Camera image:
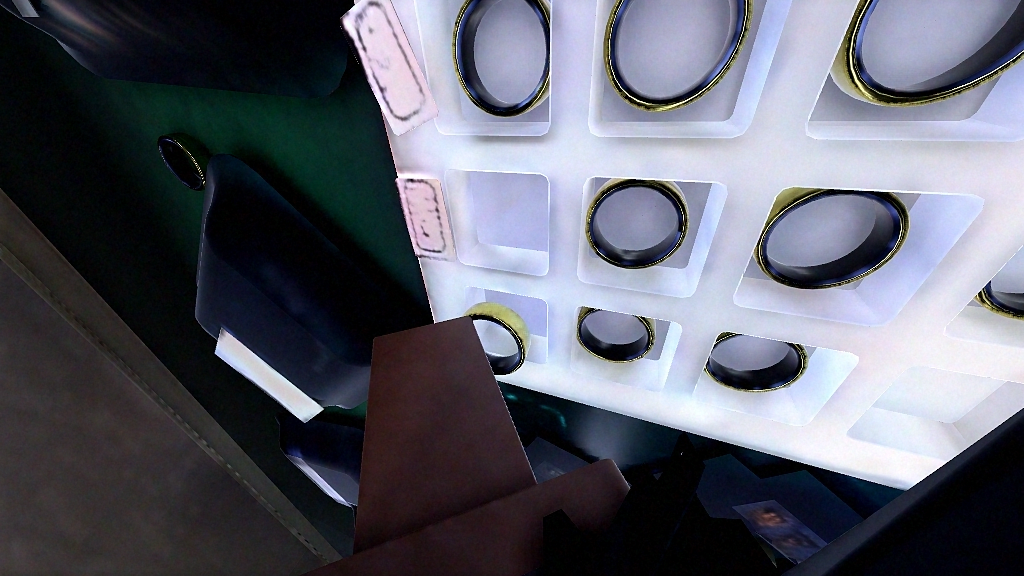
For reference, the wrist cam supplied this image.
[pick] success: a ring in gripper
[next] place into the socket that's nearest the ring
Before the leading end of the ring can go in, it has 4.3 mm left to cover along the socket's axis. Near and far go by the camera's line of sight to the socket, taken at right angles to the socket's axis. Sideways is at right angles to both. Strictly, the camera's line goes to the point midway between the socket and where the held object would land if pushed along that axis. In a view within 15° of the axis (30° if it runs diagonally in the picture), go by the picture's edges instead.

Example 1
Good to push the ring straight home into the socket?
Not yet. Swing the ring's tail end 5.5° away from the camera, pivoting on its leading end. Shift the ring 2.0 mm right. Then slide it straight in.
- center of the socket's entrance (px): (506, 326)
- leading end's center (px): (495, 332)
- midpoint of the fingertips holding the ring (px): (430, 355)
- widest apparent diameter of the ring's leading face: 74 px
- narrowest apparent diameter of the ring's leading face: 54 px
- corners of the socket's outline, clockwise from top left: (463, 285), (547, 300), (546, 364), (473, 347)
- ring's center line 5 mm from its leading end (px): (490, 342)
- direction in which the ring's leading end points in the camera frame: [0.30, -0.49, 0.82]
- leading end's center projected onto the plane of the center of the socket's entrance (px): (500, 323)
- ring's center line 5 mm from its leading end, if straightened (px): (489, 343)
